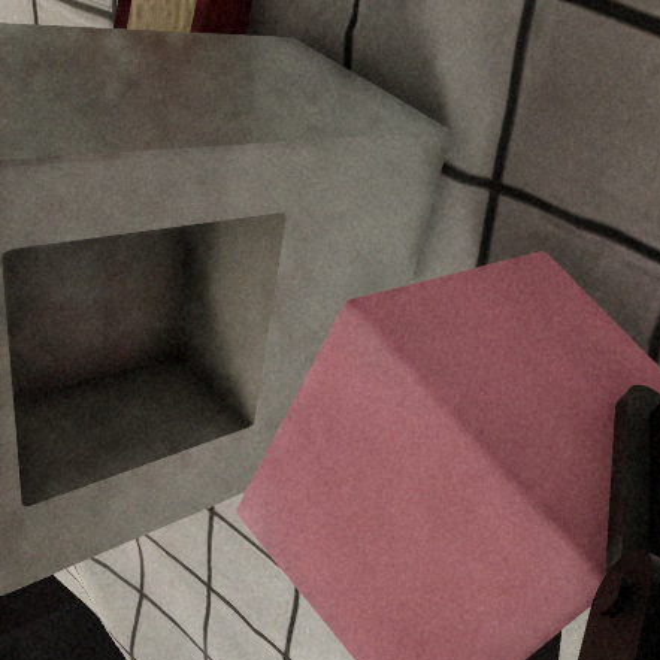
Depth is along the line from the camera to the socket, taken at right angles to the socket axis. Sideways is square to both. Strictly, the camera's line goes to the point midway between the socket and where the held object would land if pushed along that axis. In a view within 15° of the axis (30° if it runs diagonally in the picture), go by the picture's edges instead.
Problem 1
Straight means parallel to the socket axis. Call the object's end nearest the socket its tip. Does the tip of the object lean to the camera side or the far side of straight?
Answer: It leans to the camera side, by 12°.
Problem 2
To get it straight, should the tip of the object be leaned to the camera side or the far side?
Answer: Lean it 12° to the far side.
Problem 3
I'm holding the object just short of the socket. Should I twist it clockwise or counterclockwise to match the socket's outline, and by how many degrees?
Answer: Counterclockwise, 2 degrees.
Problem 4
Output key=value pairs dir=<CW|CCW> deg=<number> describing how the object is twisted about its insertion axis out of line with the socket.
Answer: dir=CW deg=2
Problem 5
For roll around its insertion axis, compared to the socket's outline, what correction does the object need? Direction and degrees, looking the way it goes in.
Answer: Counterclockwise 2°
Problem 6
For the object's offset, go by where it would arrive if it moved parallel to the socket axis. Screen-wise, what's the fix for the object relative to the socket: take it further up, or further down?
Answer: Take it further down on the screen.
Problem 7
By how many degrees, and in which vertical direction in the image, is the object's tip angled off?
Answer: 9° up
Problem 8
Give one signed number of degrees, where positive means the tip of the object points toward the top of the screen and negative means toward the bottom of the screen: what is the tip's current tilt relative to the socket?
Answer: 9
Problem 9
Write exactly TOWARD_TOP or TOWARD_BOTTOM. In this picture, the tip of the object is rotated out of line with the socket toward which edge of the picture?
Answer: TOWARD_TOP
